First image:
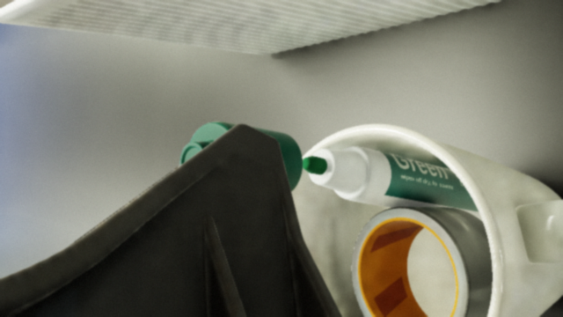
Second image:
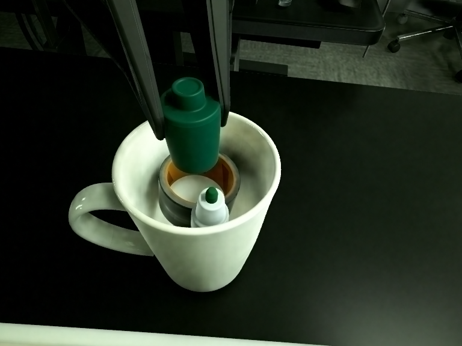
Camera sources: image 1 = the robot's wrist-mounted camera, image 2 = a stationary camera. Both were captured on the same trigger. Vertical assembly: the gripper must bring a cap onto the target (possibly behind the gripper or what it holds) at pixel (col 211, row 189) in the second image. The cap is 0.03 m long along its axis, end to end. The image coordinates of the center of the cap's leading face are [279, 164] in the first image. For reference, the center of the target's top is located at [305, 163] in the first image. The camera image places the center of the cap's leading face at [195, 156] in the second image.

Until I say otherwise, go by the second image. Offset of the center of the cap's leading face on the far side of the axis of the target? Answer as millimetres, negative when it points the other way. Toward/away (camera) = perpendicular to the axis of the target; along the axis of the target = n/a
2.2
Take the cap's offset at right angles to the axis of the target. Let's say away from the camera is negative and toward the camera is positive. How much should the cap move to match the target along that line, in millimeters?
+2.2 mm
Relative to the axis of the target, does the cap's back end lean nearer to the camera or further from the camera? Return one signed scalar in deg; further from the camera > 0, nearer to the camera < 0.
0.9
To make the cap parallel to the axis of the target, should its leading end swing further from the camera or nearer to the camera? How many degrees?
further, 0.9 degrees
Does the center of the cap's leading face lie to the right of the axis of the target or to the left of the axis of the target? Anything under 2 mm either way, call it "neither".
left
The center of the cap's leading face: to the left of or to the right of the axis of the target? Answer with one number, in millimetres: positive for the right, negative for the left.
-5.9
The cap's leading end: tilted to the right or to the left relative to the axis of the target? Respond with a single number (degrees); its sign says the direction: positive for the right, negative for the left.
0.8
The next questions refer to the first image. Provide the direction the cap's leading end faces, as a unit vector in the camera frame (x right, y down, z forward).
[0.66, 0.04, 0.75]
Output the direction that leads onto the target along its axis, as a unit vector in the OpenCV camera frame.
[0.68, 0.05, 0.73]
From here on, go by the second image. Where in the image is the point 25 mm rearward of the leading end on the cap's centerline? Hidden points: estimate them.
[190, 100]
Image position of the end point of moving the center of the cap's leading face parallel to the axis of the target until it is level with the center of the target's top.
[197, 185]
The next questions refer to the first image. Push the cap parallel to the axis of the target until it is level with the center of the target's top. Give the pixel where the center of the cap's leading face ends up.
[321, 167]
